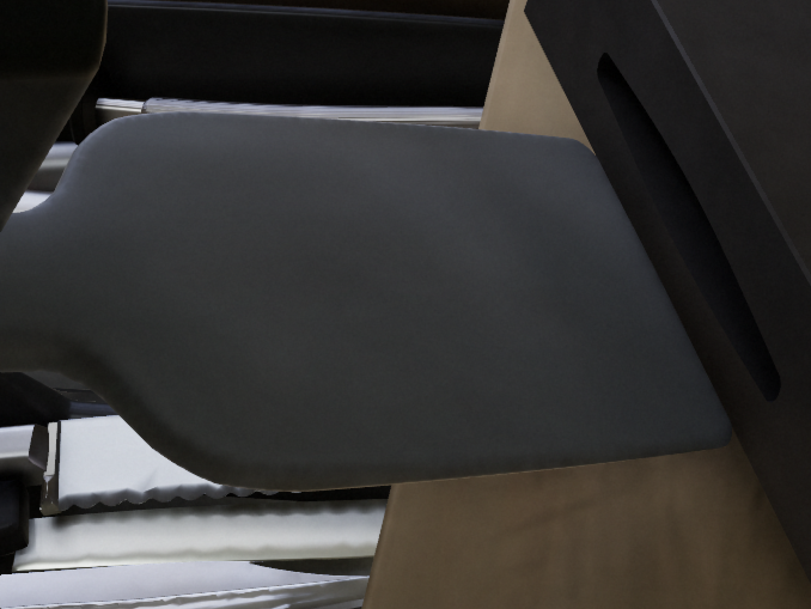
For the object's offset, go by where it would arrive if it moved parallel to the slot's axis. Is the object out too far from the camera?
Yes
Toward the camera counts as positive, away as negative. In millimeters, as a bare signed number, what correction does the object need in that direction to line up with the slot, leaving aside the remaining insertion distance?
2.7
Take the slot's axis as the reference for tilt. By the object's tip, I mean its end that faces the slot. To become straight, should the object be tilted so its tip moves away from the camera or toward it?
It should be tilted so its tip moves toward the camera.
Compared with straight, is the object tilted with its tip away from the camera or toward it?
It's tilted with its tip away from the camera.
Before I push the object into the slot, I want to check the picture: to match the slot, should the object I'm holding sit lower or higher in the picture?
higher
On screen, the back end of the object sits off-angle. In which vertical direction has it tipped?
Up
